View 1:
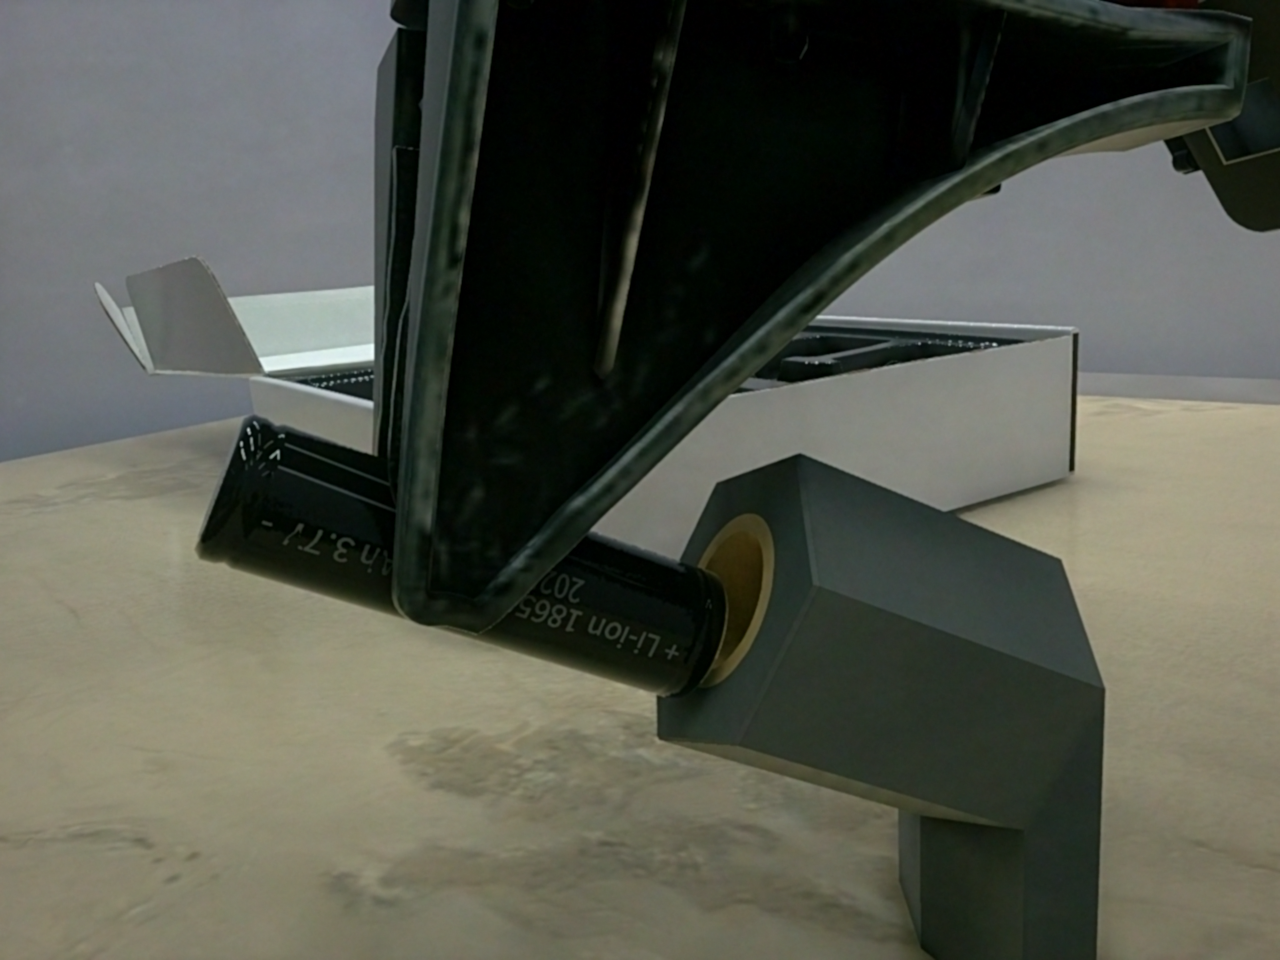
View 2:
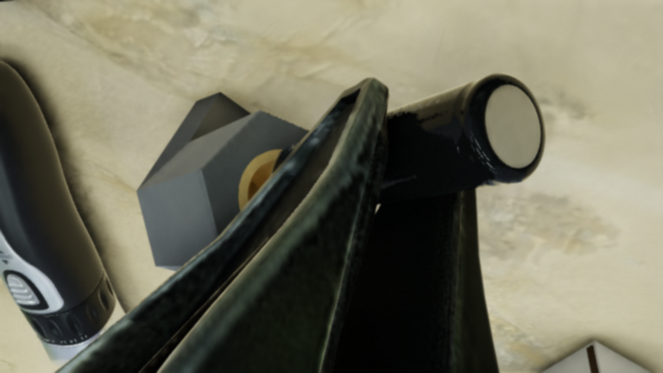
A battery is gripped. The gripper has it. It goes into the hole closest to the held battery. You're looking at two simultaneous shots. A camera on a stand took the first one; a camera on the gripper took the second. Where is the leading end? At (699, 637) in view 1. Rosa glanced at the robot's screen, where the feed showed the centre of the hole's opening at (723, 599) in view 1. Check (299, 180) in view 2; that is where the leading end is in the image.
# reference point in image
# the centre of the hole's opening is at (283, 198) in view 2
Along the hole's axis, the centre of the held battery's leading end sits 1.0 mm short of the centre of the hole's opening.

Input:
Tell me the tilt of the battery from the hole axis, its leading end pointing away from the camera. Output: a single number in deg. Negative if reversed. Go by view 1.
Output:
0.6
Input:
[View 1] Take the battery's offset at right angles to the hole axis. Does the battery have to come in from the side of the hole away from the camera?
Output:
Yes
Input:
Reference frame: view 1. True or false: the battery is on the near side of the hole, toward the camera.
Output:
False
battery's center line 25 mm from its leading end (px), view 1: (537, 583)
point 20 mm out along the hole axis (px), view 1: (595, 555)
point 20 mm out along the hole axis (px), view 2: (329, 190)
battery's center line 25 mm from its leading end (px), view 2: (358, 166)
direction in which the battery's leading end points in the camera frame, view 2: [-0.57, 0.11, 0.82]
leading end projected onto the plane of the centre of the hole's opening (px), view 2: (297, 180)
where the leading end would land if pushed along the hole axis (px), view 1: (705, 639)
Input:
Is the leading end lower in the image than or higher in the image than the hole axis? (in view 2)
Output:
higher
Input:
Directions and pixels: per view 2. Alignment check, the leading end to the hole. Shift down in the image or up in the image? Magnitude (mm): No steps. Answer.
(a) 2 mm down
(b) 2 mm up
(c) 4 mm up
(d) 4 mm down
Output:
d
